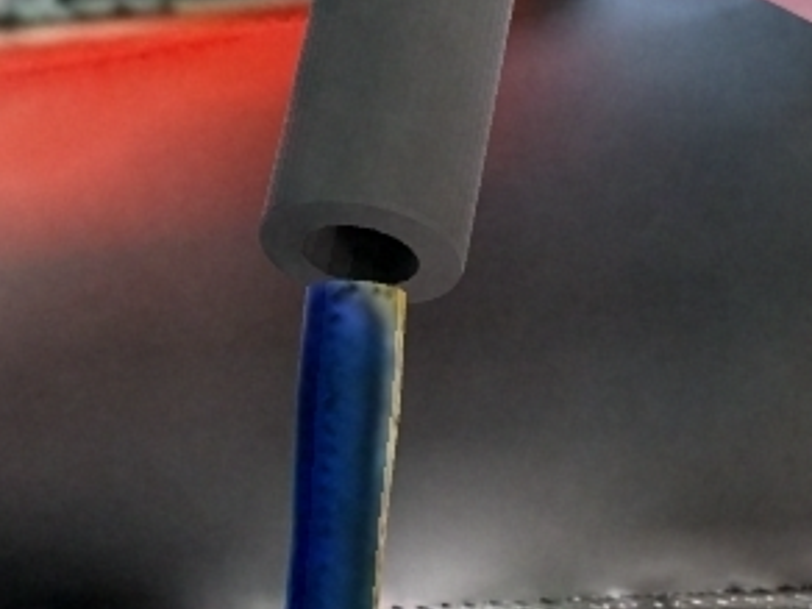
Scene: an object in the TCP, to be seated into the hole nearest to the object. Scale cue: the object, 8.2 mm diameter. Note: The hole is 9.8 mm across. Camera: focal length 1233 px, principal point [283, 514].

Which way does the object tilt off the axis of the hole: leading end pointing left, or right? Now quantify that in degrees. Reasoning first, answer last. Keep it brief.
Leading end at [355, 292]
20 mm back along its center line: [336, 543]
If it were straight, that would be at [306, 530]
The difference has a component of 33.1 px right
At about 12.99 px/mm, that's 33.1 / 12.99 = 2.5 mm
Its back end leans asin(2.5 / 20) = 7° that way, so its leading end points left
=> Left, 7°

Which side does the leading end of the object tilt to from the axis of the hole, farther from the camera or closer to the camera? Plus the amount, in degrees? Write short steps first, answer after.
If it were straight, the object would be seen about 64° from end-on
It's seen about 77° from end-on
Its back end leans 77 - 64 = 13° farther from the camera, so its leading end points closer to the camera
=> Closer, 13°

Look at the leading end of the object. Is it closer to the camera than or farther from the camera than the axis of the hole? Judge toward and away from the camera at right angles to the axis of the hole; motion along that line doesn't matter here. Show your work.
Leading end at [355, 292], hole at [359, 256]
Gap along the axis ≈ 4.1 mm
Pushed straight in, it lands at [365, 246]
Its miss has a component of 11.7 px closer to the camera
Scale that way ≈ 5.86 px/mm
Offset = 11.7 / 5.86 = 2.0 mm
=> Closer

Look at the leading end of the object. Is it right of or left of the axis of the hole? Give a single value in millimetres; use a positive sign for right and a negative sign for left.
+0.3

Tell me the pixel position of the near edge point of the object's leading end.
[360, 280]

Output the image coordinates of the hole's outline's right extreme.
[419, 268]
